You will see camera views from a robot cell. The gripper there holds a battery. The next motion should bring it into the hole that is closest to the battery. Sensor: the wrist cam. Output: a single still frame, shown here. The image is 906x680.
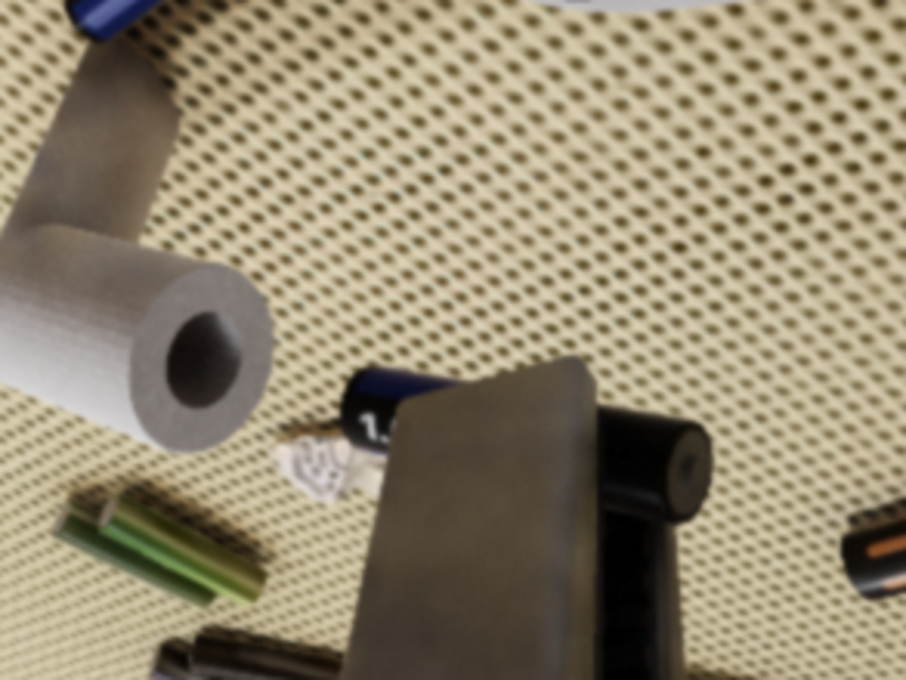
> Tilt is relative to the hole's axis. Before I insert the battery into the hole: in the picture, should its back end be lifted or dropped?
Dropped
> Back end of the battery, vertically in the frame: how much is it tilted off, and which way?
5°, up
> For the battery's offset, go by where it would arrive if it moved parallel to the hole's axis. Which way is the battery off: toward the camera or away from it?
Away from the camera, 8.8 mm.
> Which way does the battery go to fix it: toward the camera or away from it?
Toward the camera, 8.8 mm.
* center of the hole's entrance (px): [204, 360]
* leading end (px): [365, 406]
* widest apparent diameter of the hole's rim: 100 px
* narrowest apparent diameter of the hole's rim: 73 px
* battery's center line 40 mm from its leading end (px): [660, 467]
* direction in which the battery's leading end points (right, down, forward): [-0.70, -0.06, 0.71]
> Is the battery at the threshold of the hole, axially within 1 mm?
no
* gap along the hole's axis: 20.4 mm
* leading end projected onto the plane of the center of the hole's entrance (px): [253, 370]
